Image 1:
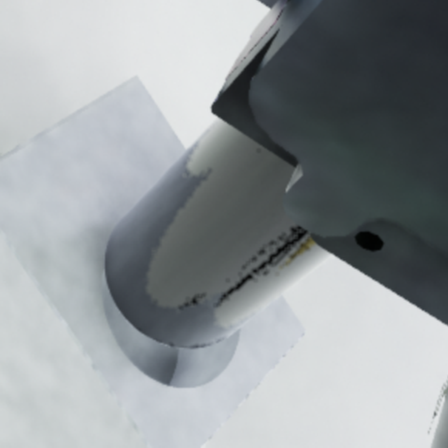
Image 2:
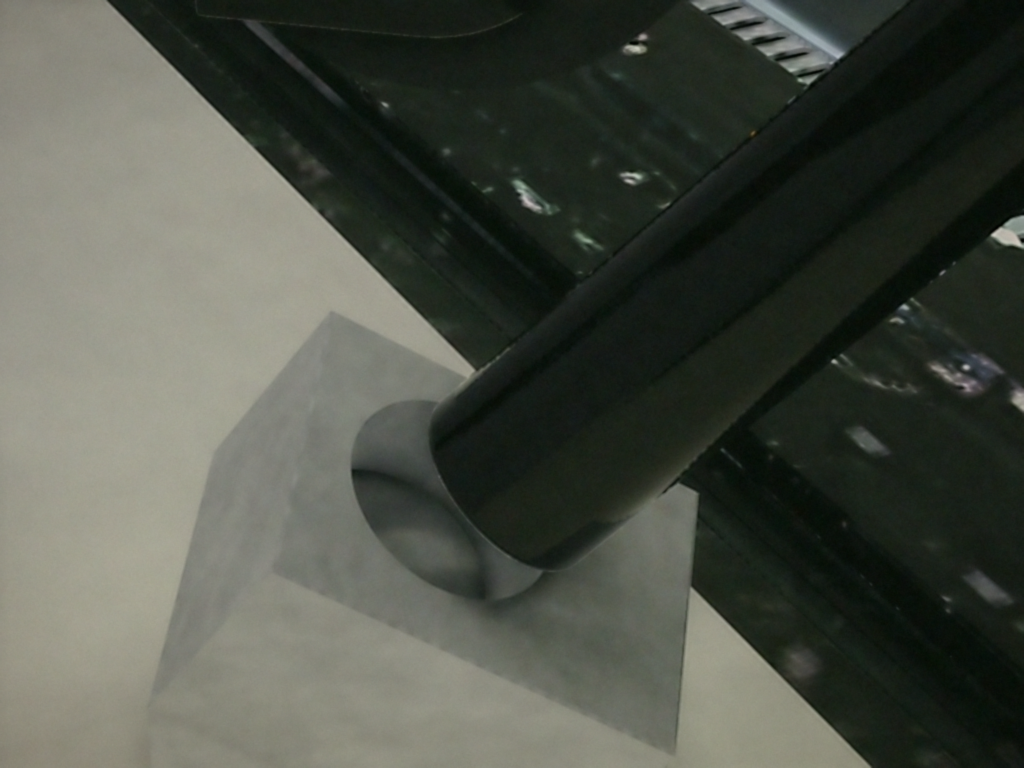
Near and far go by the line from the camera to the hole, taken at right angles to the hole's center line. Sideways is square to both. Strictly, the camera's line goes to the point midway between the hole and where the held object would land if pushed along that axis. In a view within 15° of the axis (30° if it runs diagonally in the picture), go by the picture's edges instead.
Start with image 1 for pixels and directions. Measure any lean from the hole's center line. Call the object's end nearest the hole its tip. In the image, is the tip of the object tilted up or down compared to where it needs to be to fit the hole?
down
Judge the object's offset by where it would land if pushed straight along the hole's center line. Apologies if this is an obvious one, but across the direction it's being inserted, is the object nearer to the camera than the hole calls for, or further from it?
nearer
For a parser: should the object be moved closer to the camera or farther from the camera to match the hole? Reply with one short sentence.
It should be moved farther from the camera.
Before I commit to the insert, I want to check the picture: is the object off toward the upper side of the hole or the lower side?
It's off toward the upper side in the picture.
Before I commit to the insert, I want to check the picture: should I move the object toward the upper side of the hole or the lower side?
Move it toward the lower side in the picture.
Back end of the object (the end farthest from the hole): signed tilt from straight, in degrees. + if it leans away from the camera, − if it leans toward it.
-14°
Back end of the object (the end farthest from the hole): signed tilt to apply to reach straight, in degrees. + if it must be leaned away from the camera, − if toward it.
14°
